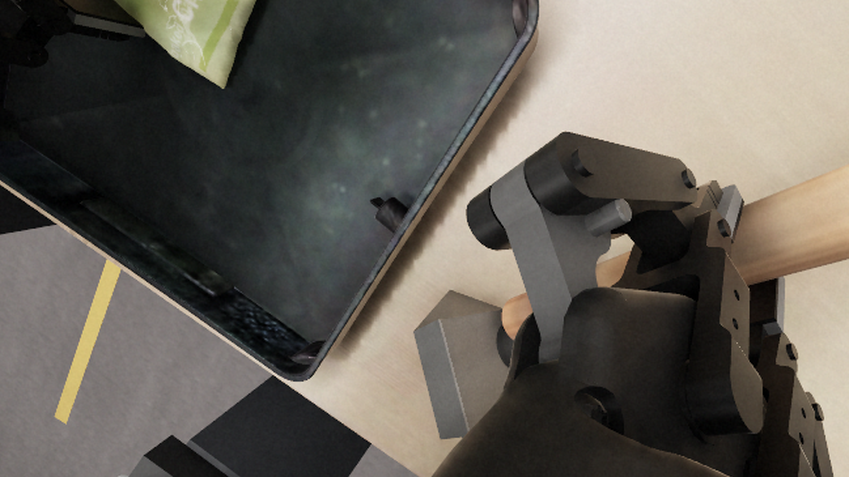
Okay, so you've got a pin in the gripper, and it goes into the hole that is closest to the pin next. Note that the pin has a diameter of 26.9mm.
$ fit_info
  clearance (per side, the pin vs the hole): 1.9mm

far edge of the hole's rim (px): (534, 339)
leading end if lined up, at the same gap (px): (523, 343)
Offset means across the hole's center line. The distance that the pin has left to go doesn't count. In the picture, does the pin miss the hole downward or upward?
It misses upward in the picture.
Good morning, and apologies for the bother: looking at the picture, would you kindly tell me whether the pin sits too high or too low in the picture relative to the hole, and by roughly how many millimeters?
Too high, by 13 mm
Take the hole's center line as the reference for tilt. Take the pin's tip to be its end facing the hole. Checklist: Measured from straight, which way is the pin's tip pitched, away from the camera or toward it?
The tip is pitched 4° away from the camera.
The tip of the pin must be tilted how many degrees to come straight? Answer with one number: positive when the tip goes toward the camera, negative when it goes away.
+4°
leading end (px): (518, 320)
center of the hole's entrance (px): (517, 345)
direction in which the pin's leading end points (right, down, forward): [-0.64, 0.26, 0.72]
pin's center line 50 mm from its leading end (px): (585, 298)
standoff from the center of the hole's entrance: 6 mm
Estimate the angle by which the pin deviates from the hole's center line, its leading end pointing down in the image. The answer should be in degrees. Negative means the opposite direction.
-2
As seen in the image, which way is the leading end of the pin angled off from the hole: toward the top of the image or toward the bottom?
top
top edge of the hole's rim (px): (508, 320)
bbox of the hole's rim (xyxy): [496, 319, 536, 372]
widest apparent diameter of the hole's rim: 54 px
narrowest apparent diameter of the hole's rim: 38 px
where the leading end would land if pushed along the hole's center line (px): (512, 323)
